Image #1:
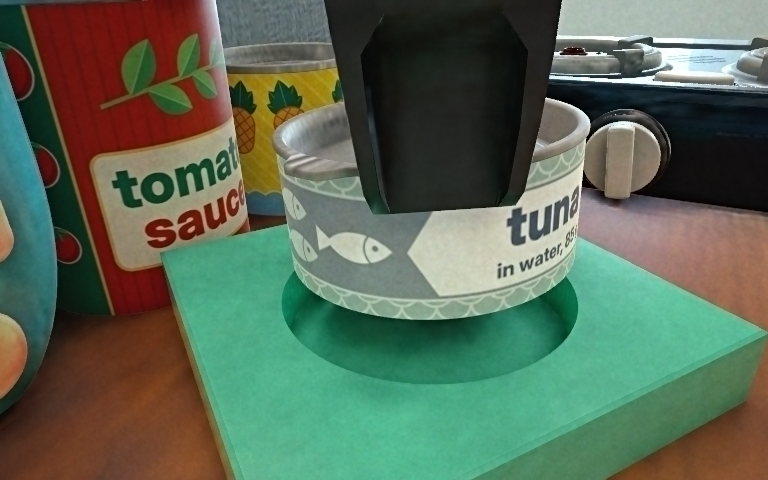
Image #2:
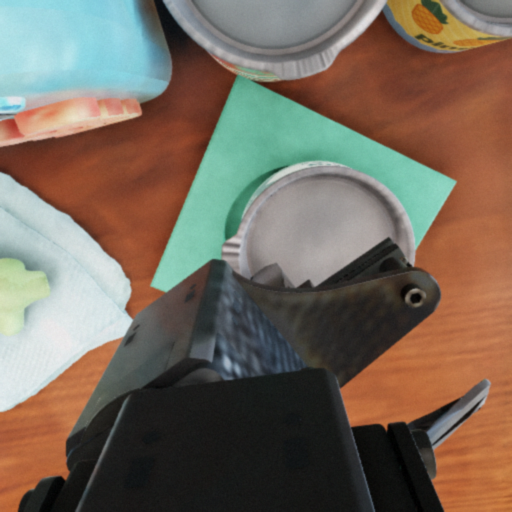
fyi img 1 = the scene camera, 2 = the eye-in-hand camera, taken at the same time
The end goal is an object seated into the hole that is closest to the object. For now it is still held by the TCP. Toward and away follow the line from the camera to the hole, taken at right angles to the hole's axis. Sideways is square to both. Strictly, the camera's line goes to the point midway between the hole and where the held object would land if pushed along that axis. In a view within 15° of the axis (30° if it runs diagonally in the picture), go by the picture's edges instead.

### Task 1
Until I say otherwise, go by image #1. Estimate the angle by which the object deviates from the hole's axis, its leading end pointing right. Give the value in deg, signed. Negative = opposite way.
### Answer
2
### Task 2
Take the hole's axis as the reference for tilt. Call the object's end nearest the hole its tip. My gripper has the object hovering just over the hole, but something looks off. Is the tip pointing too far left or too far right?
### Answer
Too far right.
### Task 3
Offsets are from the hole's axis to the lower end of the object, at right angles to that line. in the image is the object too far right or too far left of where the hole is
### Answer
too far right
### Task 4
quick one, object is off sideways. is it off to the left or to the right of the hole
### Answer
to the right
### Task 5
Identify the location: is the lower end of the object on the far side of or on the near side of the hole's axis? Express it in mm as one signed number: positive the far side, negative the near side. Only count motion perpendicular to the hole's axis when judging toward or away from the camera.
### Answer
7
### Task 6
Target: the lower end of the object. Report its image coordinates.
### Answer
(430, 244)
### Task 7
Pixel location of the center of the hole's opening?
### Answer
(426, 286)
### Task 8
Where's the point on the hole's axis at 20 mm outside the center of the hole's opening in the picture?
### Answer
(427, 207)
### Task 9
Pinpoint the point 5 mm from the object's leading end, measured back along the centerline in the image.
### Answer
(429, 225)
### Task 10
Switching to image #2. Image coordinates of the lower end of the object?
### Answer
(315, 238)
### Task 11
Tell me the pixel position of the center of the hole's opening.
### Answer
(298, 240)
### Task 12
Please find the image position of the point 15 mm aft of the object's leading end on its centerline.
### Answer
(319, 247)
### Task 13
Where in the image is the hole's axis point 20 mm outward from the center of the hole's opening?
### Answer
(302, 254)
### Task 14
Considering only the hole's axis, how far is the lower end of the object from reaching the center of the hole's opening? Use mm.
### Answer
8 mm
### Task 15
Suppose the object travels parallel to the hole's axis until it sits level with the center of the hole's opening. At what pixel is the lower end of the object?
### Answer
(312, 233)
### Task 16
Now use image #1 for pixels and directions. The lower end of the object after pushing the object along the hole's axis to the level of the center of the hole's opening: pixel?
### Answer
(430, 271)
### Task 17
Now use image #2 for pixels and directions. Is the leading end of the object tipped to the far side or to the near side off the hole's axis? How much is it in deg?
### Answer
Far side, 3 degrees
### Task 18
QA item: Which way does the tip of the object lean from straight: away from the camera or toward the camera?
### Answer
The tip leans 3° away from the camera.
